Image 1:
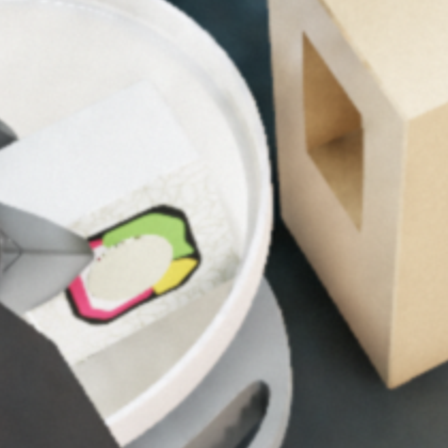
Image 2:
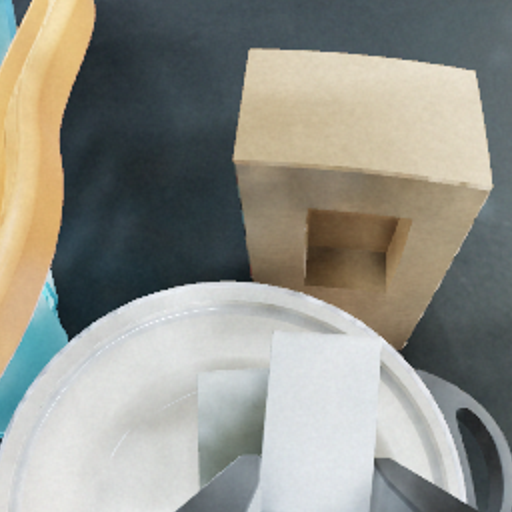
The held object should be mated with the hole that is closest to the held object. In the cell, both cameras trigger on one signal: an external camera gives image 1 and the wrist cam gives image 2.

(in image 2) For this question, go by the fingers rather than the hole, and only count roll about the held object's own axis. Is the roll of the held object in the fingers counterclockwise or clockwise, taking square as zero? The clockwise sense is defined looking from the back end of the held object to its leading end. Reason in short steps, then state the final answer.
Across its leading end, its midline runs from x=283, y=349 to x=377, y=355
Square in the fingers, that would run from x=283, y=348 to x=376, y=357
So it's rolled about 9° counterclockwise
Answer: Counterclockwise
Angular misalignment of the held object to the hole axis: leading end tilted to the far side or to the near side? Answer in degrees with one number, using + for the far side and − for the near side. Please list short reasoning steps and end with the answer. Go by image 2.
If it were straight, the held object would be seen about 71° from end-on
It's seen about 77° from end-on
Its back end leans 77 - 71 = 6° to the far side, so its leading end points to the near side
Answer: -6
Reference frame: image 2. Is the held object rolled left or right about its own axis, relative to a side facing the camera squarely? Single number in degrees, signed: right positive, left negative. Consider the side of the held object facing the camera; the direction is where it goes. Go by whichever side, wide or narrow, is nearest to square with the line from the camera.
-3
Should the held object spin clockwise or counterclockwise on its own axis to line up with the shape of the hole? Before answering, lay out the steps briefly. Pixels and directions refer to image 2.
Across its leading end, its midline runs from x=283, y=349 to x=377, y=355
Matched to the hole, that would run from x=283, y=348 to x=377, y=357
So it's rolled about 6° counterclockwise
Answer: Clockwise
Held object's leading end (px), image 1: x=200, y=176
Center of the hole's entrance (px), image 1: x=332, y=136
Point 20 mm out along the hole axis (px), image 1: x=234, y=180
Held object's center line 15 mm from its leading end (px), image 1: x=124, y=215
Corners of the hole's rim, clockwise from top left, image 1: x=300, y=27, x=365, y=120, x=362, y=236, x=305, y=149
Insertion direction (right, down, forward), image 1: [0.87, -0.40, 0.30]
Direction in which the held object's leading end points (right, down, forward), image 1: [0.86, -0.46, 0.22]
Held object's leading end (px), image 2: x=330, y=352
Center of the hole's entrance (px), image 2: x=352, y=255
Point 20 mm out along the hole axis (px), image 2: x=348, y=333
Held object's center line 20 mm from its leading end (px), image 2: x=323, y=442
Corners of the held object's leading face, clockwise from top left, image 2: x=272, y=328, x=381, y=334, x=374, y=372, x=291, y=366
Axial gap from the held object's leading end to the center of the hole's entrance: 25.0 mm
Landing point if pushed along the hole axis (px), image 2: x=336, y=254
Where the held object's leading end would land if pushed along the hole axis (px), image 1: x=322, y=121
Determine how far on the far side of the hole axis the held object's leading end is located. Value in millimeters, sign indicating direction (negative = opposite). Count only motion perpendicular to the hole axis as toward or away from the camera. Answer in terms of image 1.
2.2
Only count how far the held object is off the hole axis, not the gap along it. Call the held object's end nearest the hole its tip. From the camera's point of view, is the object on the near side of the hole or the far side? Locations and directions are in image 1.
The far side.
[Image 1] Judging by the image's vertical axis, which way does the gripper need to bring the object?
Down
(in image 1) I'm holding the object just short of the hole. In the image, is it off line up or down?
up
